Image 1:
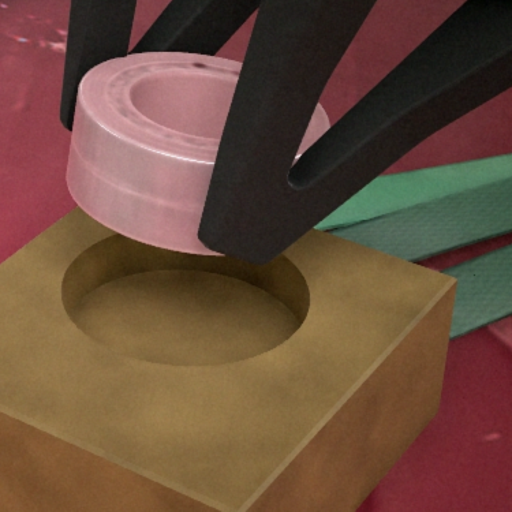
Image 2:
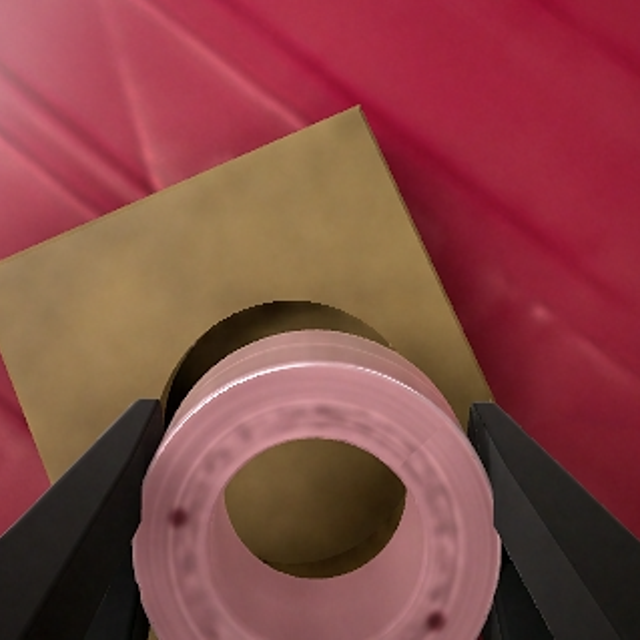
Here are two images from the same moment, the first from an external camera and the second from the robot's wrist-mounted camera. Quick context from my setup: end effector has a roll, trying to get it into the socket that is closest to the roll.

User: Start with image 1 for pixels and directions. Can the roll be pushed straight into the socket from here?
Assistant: Not yet. Tilt the roll's tail end 6.7° to the left and 3.8° nearer to the camera, pivoting on its leading end. Move the roll 4 mm nearer to the camera. Then push it straight in.
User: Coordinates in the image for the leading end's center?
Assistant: (188, 192)
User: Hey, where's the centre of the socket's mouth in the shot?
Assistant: (185, 291)
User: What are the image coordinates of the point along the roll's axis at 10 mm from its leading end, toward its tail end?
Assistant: (198, 139)
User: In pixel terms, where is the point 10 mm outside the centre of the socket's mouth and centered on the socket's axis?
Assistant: (187, 241)
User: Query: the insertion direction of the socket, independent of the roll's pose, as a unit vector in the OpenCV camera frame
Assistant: [-0.01, 0.85, 0.53]
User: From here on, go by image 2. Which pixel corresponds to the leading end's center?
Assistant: (314, 486)
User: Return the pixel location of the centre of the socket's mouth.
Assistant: (291, 441)
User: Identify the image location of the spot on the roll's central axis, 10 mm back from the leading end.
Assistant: (315, 520)
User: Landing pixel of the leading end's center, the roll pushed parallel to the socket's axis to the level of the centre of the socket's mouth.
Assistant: (312, 455)
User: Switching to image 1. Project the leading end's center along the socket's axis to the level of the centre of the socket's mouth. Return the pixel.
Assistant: (184, 278)
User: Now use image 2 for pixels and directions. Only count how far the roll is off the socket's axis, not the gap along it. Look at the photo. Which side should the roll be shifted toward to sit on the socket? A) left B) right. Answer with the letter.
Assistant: A
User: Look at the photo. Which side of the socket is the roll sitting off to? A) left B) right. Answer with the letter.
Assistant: B
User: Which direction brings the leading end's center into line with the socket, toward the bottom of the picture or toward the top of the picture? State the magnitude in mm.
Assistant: 2 mm up
